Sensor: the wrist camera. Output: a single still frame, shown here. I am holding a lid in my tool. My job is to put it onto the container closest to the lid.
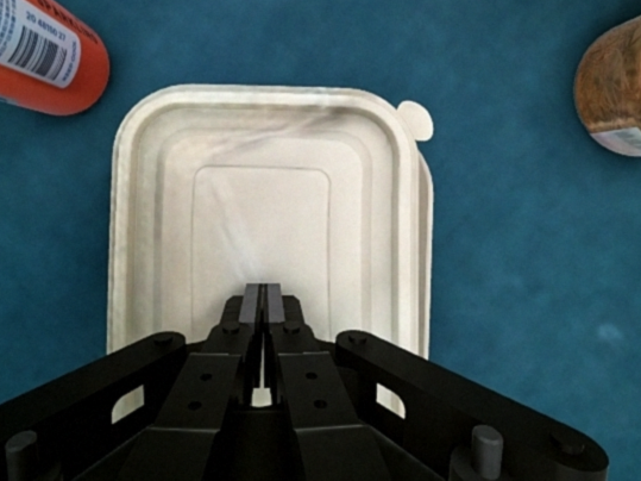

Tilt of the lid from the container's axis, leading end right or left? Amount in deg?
left, 1 degree
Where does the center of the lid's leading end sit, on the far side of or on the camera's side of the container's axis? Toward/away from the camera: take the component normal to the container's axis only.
camera's side
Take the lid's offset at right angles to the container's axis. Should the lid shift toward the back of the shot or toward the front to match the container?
Toward the back
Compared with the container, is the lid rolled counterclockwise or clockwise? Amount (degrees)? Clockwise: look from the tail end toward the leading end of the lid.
clockwise, 1 degree
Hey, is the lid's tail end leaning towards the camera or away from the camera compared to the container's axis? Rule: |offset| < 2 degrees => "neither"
towards
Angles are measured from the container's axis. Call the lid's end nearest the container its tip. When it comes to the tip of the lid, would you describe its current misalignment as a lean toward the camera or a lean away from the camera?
Away
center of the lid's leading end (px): (269, 302)
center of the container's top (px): (285, 323)
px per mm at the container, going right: 2.2
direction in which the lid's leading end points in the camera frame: [-0.03, 0.02, 1.00]
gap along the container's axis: 11.1 mm
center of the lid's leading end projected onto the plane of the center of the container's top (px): (269, 294)
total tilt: 3 degrees
